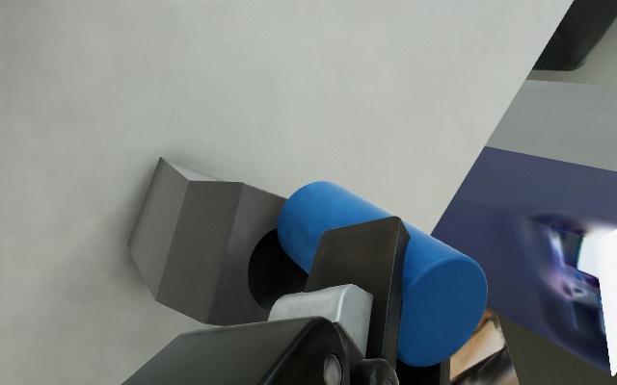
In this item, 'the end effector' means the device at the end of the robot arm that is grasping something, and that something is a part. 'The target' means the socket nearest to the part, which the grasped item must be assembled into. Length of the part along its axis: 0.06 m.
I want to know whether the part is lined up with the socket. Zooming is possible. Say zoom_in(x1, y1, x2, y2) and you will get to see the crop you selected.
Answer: zoom_in(237, 5, 617, 385)
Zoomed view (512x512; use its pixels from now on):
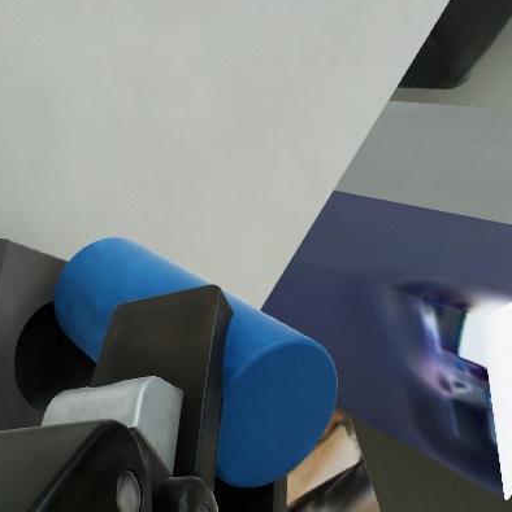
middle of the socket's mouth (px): (64, 356)
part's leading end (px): (106, 292)
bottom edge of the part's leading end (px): (86, 346)
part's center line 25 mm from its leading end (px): (163, 333)
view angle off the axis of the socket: 40 degrees
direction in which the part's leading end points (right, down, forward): [-0.47, -0.30, 0.83]
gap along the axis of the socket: 10 mm
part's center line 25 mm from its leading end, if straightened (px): (183, 301)
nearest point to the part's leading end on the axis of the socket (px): (89, 362)
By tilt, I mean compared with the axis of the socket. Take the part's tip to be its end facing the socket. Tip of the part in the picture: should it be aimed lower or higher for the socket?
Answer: lower
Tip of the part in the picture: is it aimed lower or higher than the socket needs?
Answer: higher
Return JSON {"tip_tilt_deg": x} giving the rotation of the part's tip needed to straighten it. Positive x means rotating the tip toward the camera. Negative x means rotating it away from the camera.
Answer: {"tip_tilt_deg": 8}
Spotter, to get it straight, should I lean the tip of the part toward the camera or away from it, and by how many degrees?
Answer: Toward the camera, 8°
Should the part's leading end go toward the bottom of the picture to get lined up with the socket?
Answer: yes
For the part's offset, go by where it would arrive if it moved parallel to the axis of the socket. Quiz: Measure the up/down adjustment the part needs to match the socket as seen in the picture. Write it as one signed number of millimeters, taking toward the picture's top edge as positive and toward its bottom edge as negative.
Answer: -18 mm
